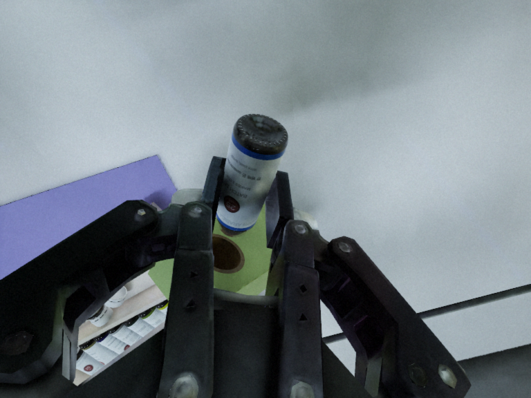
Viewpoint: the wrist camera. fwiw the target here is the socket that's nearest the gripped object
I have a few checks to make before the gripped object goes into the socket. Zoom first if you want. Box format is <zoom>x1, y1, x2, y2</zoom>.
<zoom>90, 120, 300, 330</zoom>
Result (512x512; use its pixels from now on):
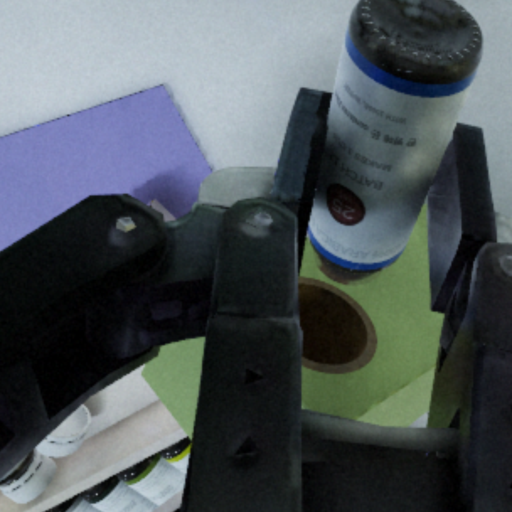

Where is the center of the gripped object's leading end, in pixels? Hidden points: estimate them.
(350, 254)

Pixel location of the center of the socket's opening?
(318, 322)

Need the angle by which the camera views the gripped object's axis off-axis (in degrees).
35.8°

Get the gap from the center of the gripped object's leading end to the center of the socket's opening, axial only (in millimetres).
23.9 mm

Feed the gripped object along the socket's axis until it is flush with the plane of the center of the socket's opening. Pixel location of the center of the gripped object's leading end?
(312, 320)

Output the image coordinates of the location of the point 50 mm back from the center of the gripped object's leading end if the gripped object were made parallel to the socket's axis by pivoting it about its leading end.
(446, 83)

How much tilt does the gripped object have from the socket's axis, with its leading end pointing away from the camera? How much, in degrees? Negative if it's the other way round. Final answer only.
21.7

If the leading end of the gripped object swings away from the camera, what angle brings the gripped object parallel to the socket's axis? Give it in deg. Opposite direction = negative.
-21.7

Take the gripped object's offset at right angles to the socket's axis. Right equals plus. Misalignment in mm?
-1.5 mm

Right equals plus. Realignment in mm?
1.5 mm
